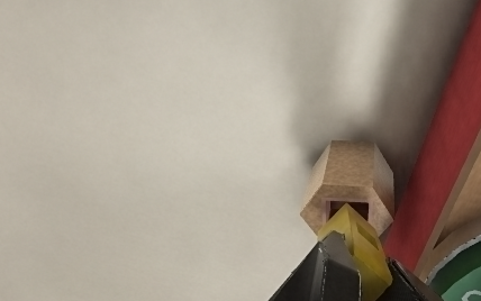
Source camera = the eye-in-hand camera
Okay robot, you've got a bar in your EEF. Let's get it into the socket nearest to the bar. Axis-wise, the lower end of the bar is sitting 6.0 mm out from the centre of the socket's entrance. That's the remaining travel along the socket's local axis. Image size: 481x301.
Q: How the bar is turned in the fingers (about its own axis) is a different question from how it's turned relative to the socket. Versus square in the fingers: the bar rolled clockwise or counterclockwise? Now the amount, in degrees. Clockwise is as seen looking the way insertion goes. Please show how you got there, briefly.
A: Across its leading end, its midline runs from (332, 245) to (361, 215)
Square in the fingers, that would run from (336, 248) to (356, 212)
So it's rolled about 15° clockwise
Final answer: Clockwise, 15°
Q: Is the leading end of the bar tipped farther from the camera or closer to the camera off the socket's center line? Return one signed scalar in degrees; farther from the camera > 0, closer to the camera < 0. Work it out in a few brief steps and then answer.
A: If it were straight, the bar would be seen about 45° from end-on
It's seen about 20° from end-on
Its rear end leans 45 - 20 = 25° closer to the camera, so its leading end points farther from the camera
Final answer: 25
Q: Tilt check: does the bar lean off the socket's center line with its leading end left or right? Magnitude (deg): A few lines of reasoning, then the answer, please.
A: Leading end at (346, 230)
10 mm back along its center line: (348, 241)
If it were straight, that would be at (344, 253)
The difference has a component of 2.9 px right
At about 3.19 px/mm, that's 2.9 / 3.19 = 0.9 mm
Its rear end leans asin(0.9 / 10) = 5° that way, so its leading end points left
Final answer: Left, 5°
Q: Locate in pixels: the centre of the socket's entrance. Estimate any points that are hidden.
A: (347, 217)
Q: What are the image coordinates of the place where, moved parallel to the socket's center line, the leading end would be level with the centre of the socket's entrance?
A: (348, 218)
